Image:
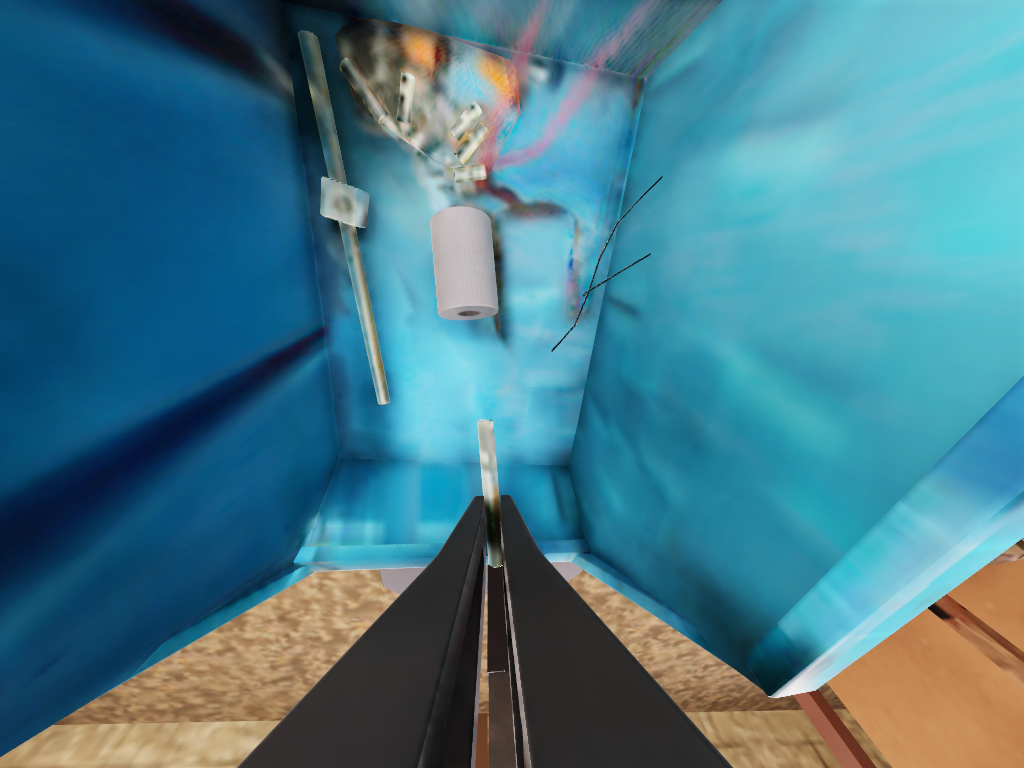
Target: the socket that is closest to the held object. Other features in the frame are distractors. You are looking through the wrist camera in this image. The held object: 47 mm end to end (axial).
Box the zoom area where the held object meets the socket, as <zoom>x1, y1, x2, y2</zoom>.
<zoom>300, 270, 610, 580</zoom>
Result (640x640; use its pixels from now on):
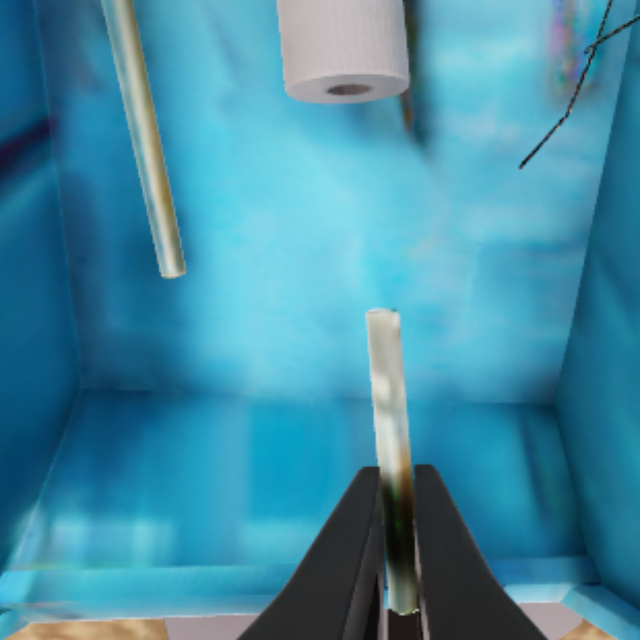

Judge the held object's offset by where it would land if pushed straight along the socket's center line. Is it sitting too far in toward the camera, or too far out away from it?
Too far out away from it

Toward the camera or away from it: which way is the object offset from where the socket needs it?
Away

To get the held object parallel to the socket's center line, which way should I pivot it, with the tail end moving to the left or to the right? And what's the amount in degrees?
0°
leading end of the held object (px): (382, 309)
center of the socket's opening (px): (348, 90)
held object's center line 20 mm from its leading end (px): (392, 435)
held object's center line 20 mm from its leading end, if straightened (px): (393, 435)
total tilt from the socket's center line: 1°
